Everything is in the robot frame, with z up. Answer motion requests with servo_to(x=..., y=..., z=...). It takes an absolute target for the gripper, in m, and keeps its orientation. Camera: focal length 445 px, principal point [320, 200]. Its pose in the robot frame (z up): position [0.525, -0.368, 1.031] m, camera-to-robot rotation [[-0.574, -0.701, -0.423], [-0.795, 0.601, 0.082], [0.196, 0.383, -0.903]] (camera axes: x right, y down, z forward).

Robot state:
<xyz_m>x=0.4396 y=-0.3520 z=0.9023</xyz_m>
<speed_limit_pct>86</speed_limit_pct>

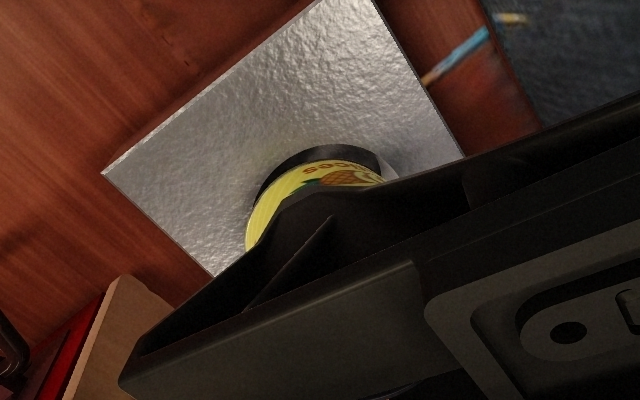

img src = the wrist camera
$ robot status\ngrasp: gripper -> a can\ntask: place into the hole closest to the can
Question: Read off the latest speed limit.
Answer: 86%

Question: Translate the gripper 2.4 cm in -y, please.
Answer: servo_to(x=0.4396, y=-0.3760, z=0.9023)

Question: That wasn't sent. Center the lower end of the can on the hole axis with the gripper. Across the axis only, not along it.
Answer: servo_to(x=0.4396, y=-0.3571, z=0.9023)
